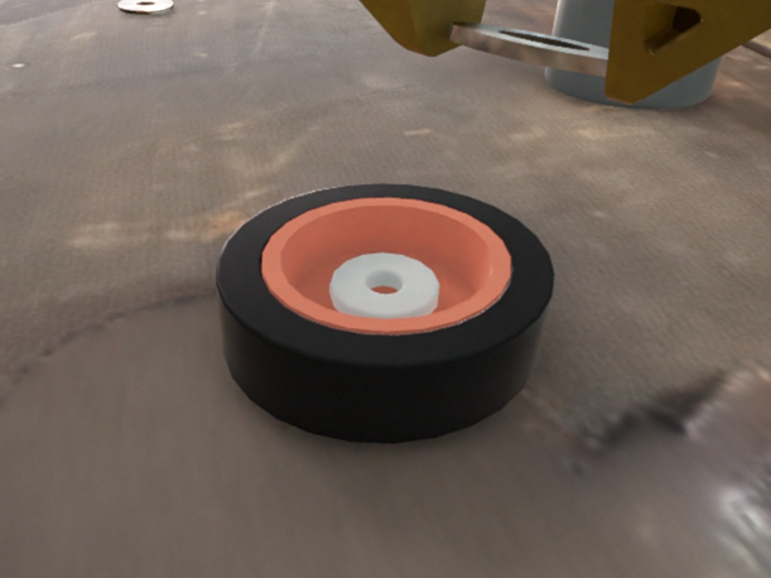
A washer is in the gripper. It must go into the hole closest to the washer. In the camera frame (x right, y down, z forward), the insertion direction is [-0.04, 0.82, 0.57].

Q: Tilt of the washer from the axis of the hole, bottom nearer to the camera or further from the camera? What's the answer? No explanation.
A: nearer

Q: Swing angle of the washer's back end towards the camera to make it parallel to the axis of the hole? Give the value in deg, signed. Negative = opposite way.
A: 10

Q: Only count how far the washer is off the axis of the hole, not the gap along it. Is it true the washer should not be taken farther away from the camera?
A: No
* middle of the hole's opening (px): [386, 254]
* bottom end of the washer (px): [540, 55]
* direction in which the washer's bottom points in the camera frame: [-0.17, 0.89, 0.42]
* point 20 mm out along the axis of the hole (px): [392, 168]
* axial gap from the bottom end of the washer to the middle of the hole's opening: 50.5 mm
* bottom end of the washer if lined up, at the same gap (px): [402, 5]
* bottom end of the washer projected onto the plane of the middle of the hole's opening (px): [490, 334]
